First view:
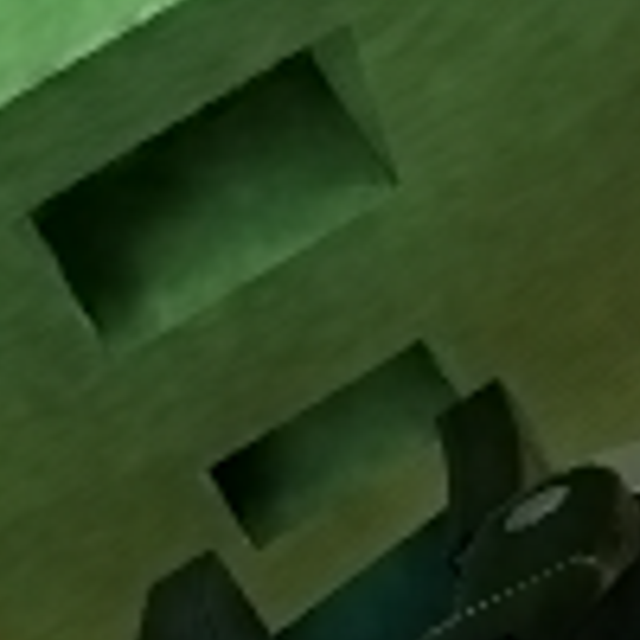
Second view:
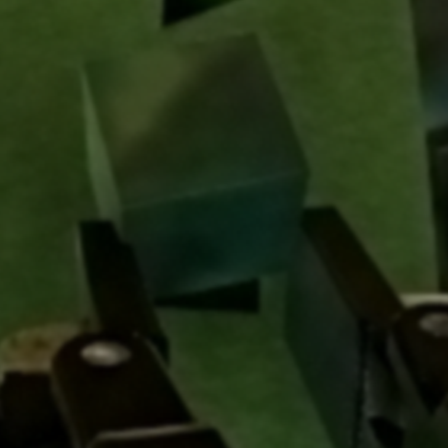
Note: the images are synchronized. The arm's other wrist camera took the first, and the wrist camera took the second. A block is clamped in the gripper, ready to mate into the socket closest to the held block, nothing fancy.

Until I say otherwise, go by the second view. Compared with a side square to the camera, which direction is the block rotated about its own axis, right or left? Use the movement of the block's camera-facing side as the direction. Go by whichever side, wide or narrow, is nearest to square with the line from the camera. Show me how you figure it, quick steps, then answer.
Across its leading end, its midline runs from (105, 235) to (267, 202)
Square to the camera, that would run from (103, 214) to (271, 223)
So it's rolled about 17° right
Answer: right
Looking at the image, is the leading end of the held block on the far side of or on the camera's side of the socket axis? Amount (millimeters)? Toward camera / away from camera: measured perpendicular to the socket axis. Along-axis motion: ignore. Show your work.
The second view: leading end at (187, 219), socket at (184, 236)
The first view: leading end at (424, 571), socket at (344, 445)
Let g be the gap along the axis, d the offset away from the second view's camera, and s the offset to the right in the second view
s ≈ 0.2 mm
In the second view it looks 2.6 mm out along the axis: 0.54 g + 0.84 d = 2.6
In the first view it looks 14.2 mm out along the axis: 0.94 g + 0.35 d - 0.01 s = 14.2
Solving: g = 18.3 mm, d = -8.7 mm
Answer: 8.7 mm to the camera's side
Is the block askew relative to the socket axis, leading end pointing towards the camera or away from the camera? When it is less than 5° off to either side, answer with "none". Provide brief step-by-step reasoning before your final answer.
Leading end at (187, 219)
20 mm back along its center line: (191, 137)
If it were straight, that would be at (192, 138)
The difference has a component of 1.2 px away from the camera
At about 5.85 px/mm, that's 1.2 / 5.85 = 0.2 mm
Its tail end leans asin(0.2 / 20) = 1° that way, so its leading end points towards the camera
Answer: none
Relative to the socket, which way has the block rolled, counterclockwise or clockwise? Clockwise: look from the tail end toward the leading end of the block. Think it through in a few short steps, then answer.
Across its leading end, its midline runs from (105, 235) to (267, 202)
Matched to the socket, that would run from (103, 214) to (271, 223)
So it's rolled about 17° counterclockwise
Answer: counterclockwise
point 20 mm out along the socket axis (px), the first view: (445, 605)
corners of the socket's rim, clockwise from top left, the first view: (196, 475), (443, 325), (473, 418), (255, 551)
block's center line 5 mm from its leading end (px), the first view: (451, 614)
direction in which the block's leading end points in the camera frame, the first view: [-0.53, -0.76, 0.37]
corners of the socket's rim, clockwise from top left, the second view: (108, 164), (267, 172), (266, 313), (94, 303)
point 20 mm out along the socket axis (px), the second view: (188, 166)
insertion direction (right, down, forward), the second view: [0.07, 0.64, 0.76]
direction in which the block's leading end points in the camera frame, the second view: [0.07, 0.65, 0.76]
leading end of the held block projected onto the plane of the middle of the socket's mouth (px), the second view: (183, 280)
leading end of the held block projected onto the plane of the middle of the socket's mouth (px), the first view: (328, 418)
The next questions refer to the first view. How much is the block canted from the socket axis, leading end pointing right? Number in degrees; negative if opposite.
0
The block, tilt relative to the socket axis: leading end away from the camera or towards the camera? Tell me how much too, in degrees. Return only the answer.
1° towards
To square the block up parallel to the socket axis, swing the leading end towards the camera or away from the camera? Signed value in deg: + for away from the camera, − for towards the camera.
1
